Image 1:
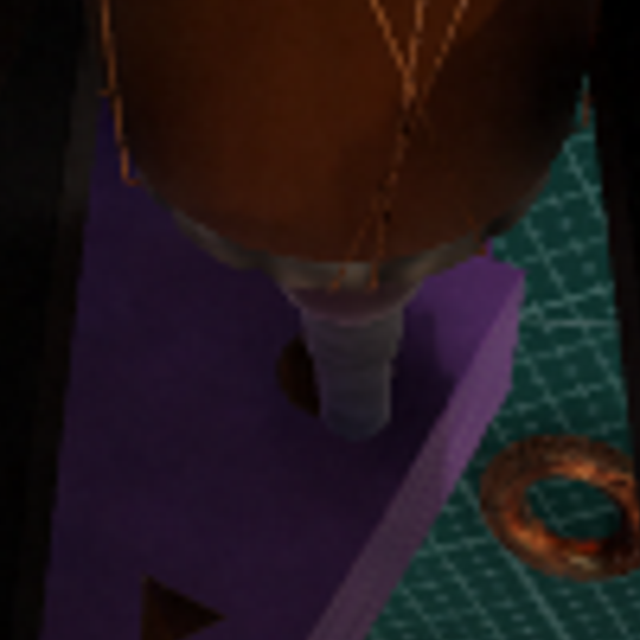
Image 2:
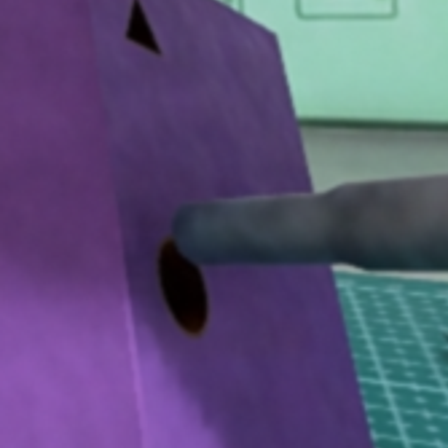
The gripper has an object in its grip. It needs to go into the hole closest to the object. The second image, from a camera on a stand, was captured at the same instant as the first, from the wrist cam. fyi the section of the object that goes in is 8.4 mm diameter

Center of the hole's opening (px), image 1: (331, 370)
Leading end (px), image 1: (355, 413)
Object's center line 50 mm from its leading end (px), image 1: (346, 138)
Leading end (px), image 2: (183, 234)
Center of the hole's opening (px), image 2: (183, 285)
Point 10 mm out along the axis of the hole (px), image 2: (277, 280)
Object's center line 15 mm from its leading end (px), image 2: (336, 227)
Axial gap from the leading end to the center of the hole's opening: 3.5 mm
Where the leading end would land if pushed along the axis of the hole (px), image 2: (152, 237)
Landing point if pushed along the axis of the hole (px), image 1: (356, 426)
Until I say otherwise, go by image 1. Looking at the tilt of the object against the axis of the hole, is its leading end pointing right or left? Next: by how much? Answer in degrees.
Left, 0.3°
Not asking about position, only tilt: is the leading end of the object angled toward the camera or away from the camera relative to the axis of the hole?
Toward
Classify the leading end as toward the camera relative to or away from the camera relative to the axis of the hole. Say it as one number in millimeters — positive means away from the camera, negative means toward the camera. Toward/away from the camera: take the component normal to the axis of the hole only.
-6.1
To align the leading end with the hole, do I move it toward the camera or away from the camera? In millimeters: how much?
Away, 6.1 mm
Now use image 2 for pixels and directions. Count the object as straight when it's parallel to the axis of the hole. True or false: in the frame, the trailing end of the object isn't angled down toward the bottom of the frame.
False
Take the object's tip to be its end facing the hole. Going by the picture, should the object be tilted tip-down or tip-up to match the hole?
tip-down
